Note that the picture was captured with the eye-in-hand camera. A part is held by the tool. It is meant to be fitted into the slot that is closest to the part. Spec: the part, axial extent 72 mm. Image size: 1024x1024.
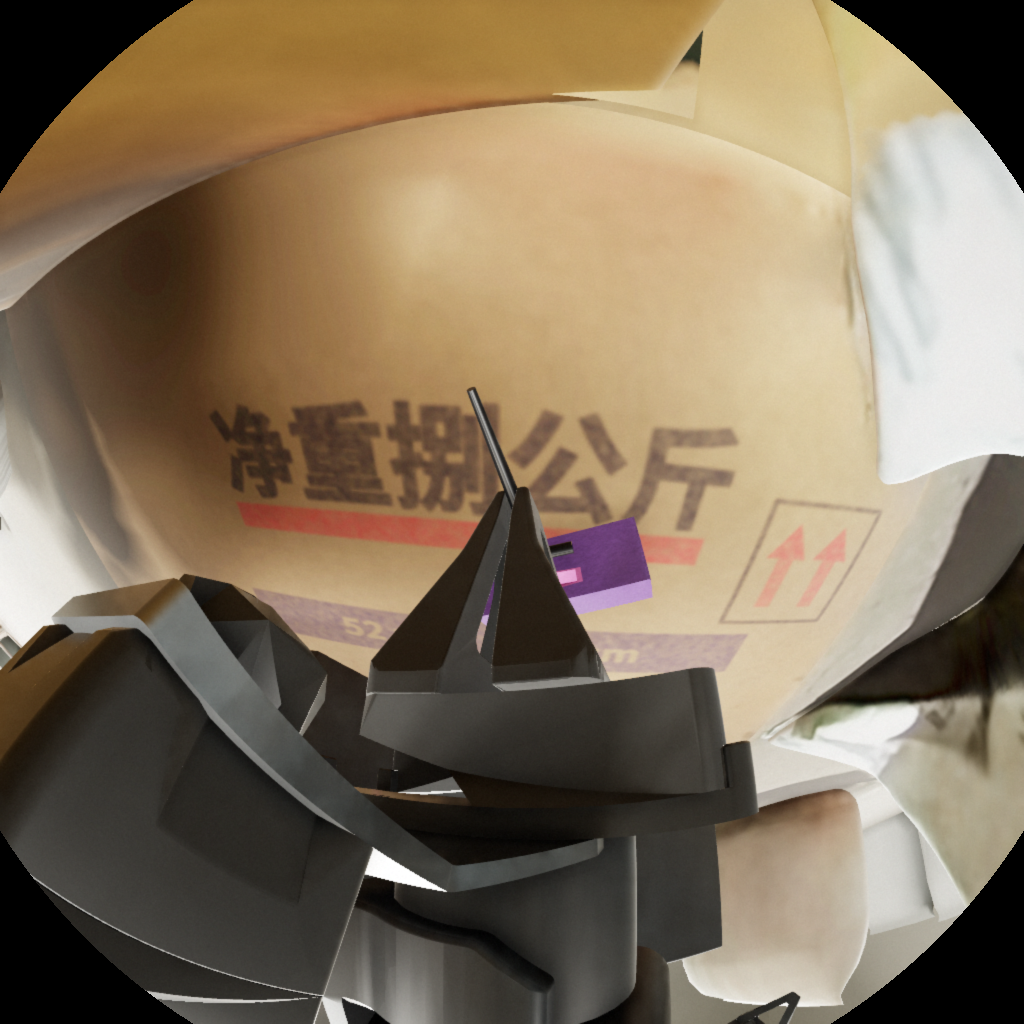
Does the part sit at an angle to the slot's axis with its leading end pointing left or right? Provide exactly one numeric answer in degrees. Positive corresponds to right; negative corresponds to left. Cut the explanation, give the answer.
-1
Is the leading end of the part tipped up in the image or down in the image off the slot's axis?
Down
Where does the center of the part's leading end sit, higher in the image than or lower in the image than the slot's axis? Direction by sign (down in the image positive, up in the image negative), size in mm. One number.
1
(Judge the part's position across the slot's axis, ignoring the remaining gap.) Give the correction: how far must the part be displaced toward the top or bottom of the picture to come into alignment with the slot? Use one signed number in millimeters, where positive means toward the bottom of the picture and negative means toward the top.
-1 mm
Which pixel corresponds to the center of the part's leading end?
(538, 559)
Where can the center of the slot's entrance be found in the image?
(543, 582)
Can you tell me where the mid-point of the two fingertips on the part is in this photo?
(517, 500)
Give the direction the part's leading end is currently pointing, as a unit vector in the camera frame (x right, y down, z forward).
[0.30, 0.74, 0.61]
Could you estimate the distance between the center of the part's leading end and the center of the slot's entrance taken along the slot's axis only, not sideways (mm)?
25 mm
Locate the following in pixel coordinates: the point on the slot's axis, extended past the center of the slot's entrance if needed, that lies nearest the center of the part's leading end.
(526, 558)
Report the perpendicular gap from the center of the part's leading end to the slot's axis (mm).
5 mm
